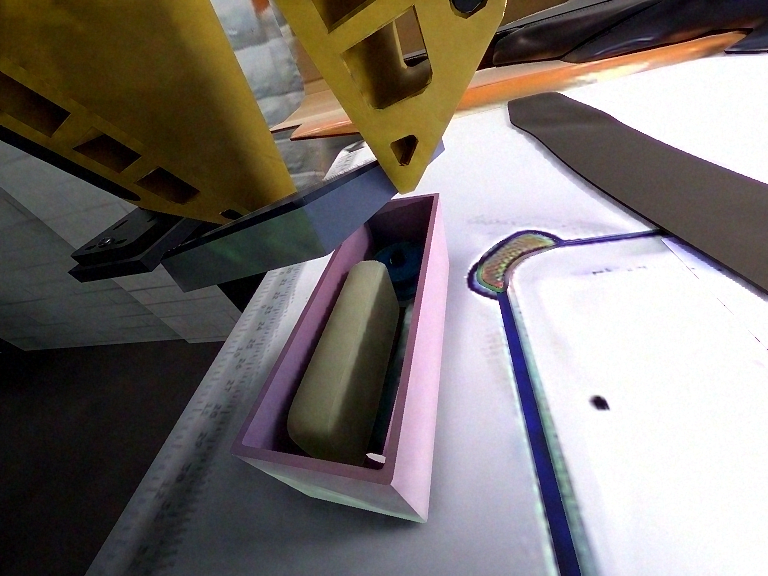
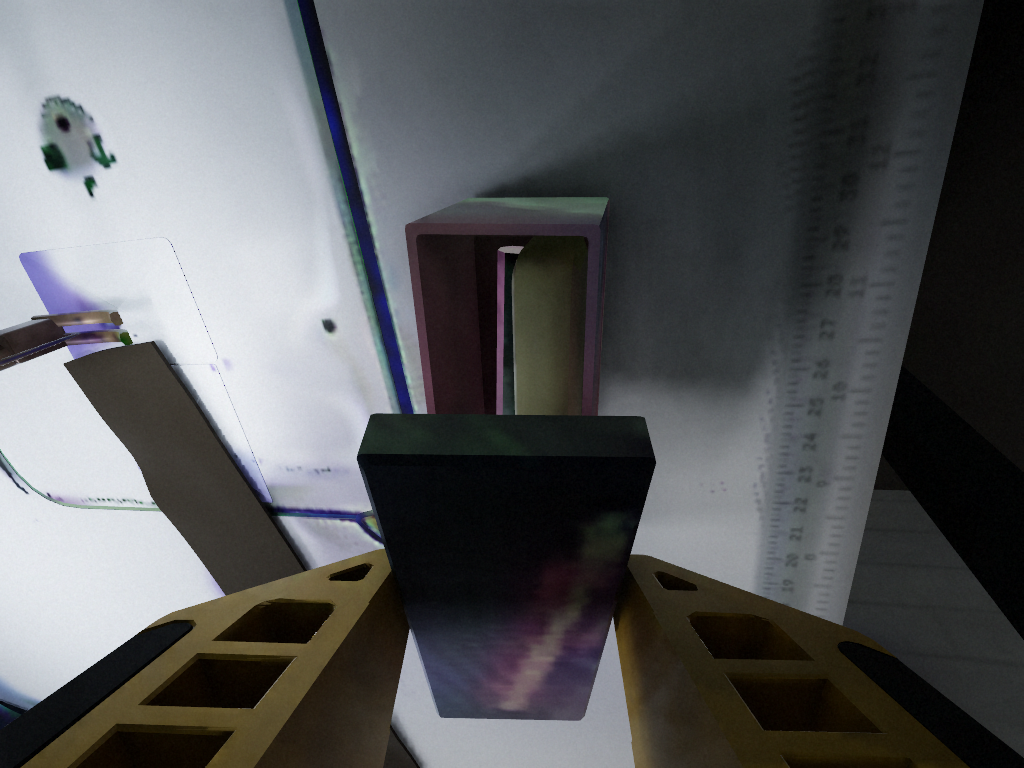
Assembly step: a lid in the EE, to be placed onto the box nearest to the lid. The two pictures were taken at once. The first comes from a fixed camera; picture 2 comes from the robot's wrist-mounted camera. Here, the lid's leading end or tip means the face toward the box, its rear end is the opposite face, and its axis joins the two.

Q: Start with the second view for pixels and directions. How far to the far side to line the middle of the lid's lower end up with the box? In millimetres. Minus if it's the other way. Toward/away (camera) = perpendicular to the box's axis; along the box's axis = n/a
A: -18.5

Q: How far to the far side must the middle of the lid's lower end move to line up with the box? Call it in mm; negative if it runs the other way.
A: -18.5

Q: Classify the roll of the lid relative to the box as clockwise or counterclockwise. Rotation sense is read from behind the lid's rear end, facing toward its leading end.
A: Clockwise

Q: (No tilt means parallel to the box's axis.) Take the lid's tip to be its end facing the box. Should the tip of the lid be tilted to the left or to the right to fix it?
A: The tip should be tilted to the right.

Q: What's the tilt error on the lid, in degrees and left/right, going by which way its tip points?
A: 14° left

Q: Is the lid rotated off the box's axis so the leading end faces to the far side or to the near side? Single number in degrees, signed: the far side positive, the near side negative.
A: -11

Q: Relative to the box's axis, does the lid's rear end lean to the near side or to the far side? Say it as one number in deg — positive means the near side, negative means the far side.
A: -11
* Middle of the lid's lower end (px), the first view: (359, 196)
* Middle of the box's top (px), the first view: (367, 280)
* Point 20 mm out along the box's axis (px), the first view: (342, 219)
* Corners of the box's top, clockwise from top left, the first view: (358, 204), (438, 193), (389, 480), (229, 449)
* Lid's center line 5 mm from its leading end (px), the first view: (352, 180)
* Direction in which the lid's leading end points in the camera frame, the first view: [0.36, 0.84, 0.41]
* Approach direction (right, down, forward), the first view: [0.25, 0.71, 0.66]
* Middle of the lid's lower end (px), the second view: (509, 593)
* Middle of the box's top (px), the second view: (508, 461)
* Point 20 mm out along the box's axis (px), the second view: (483, 529)
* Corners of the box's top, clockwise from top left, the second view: (407, 227), (600, 228), (580, 627), (452, 605)
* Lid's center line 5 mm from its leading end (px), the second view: (509, 619)
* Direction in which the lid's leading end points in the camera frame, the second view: [0.02, -0.65, 0.76]
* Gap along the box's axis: 15.6 mm
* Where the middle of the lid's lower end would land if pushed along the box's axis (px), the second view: (524, 536)
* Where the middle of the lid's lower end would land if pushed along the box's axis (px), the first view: (373, 239)

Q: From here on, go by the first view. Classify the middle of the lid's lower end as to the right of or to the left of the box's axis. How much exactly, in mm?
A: Right, 6.2 mm

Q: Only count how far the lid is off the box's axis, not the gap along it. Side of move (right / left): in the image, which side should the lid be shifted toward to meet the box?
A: Left
